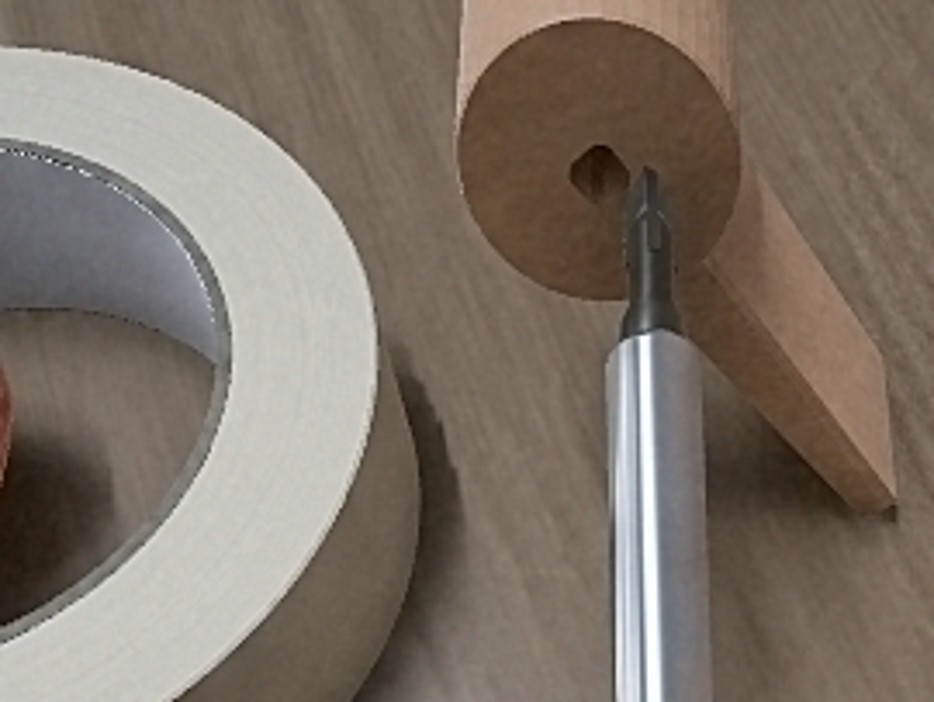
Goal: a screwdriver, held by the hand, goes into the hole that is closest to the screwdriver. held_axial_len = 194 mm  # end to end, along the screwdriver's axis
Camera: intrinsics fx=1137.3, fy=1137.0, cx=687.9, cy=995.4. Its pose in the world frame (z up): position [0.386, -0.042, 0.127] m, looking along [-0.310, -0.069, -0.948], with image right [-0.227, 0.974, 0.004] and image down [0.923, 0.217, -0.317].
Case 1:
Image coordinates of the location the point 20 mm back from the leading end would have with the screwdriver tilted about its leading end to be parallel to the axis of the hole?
(651, 339)

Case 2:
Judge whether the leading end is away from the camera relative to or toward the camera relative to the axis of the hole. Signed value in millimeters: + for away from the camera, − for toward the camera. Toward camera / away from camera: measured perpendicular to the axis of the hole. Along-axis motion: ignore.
-4.8

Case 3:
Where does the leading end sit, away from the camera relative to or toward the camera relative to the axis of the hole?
Toward

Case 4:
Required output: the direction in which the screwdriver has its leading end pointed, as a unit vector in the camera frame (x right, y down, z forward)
[-0.03, -0.99, 0.15]

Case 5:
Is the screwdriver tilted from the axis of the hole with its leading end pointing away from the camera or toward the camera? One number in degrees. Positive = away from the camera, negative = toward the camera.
-9.6

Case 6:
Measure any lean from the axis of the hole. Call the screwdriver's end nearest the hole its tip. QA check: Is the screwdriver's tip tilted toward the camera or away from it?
The tip is tilted 9.6° toward the camera.

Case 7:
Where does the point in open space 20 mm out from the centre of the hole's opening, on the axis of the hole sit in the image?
(599, 333)

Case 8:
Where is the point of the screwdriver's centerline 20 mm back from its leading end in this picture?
(653, 369)

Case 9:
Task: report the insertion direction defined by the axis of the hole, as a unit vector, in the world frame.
[-0.97, -0.25, 0.00]

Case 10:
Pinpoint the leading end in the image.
(648, 172)

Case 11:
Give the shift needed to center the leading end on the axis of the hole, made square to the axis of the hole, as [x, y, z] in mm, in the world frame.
[1.2, -4.7, -4.6]

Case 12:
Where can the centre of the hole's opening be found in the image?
(599, 176)

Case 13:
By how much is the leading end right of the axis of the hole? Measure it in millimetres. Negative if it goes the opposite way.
4.6

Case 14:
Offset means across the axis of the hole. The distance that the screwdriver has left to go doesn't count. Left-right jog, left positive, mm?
4.6 mm

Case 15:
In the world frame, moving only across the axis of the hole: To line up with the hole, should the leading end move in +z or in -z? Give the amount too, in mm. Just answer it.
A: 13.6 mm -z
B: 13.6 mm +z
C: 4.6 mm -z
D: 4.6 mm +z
C

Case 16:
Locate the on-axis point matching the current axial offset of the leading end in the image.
(599, 221)

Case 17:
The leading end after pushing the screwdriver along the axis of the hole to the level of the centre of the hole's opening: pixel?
(647, 126)
